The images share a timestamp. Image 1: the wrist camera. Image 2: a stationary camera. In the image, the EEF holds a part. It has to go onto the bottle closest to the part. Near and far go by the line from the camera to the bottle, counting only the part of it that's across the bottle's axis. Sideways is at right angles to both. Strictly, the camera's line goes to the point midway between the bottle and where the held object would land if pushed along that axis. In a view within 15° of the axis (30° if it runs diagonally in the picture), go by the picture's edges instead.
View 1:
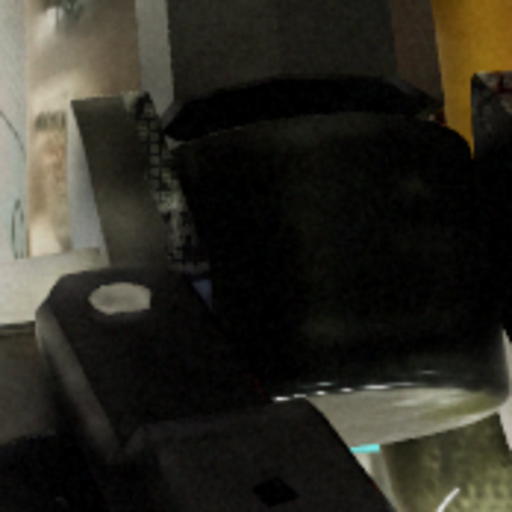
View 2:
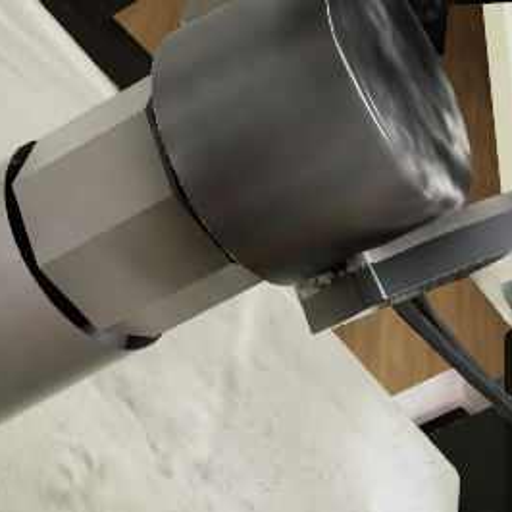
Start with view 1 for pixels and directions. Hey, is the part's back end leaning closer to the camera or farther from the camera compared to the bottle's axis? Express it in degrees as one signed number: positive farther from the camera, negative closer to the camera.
-1
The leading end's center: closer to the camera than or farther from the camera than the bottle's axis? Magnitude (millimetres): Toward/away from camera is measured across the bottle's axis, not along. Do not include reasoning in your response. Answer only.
4 mm farther
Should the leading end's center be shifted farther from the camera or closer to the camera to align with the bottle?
Closer
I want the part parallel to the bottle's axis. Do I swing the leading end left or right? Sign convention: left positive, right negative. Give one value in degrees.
-3
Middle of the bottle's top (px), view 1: [292, 119]
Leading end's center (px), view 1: [296, 170]
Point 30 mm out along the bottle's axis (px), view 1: [325, 438]
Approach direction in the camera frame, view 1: [-0.04, -0.93, 0.37]
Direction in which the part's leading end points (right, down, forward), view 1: [-0.08, -0.91, 0.40]
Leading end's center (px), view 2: [237, 160]
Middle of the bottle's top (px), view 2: [224, 170]
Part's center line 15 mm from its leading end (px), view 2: [341, 110]
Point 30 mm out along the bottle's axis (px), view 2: [425, 61]
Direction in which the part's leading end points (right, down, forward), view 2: [-0.89, 0.36, 0.27]
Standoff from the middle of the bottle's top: 4 mm
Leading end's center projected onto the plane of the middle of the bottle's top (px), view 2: [210, 174]
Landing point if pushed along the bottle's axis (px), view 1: [292, 130]
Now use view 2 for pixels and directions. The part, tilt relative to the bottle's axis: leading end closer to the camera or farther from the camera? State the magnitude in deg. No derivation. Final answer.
1° closer
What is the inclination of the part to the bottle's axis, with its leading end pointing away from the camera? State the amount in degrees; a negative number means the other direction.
-1
